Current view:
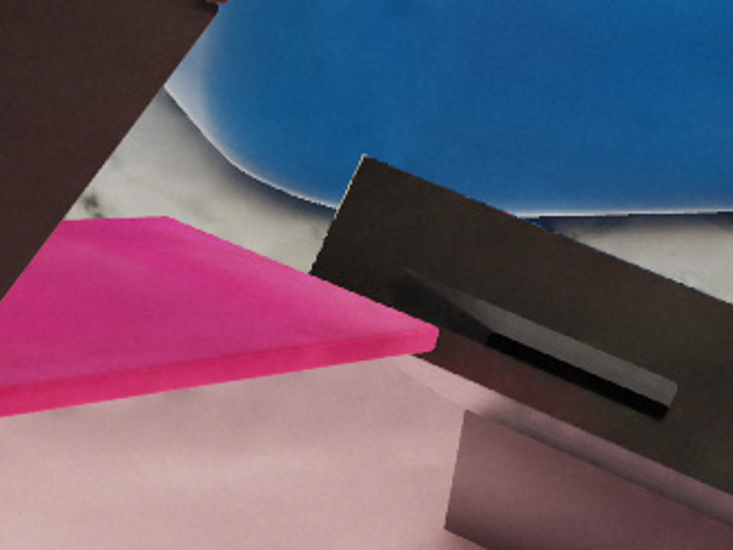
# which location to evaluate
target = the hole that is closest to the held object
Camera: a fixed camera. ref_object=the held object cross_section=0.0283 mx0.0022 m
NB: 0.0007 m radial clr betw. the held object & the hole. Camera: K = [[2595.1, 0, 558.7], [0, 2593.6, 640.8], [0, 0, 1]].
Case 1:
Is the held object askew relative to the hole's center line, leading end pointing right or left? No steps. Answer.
Right

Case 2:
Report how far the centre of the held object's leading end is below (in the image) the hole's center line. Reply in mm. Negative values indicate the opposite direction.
-3.6

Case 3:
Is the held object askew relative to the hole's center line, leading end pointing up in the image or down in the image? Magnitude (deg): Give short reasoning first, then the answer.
Leading end at [299, 282]
30 mm back along its center line: [116, 298]
If it were straight, that would be at [131, 176]
The difference has a component of 113.9 px down in the image
At about 12.74 px/mm, that's 113.9 / 12.74 = 8.9 mm
Its back end leans asin(8.9 / 30) = 17° that way, so its leading end points up in the image
=> 17° up

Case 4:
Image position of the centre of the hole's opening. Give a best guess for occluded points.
[527, 341]

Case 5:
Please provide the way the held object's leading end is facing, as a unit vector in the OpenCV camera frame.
[0.37, -0.17, 0.91]

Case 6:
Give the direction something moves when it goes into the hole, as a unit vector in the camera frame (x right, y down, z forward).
[0.33, 0.14, 0.93]

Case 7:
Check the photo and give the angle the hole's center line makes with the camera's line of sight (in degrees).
25

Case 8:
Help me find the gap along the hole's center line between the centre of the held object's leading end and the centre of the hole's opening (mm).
12.5

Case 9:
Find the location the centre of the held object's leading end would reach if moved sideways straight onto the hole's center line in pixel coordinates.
[476, 305]

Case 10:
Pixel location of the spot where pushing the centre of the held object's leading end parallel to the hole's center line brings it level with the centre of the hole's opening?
[357, 318]
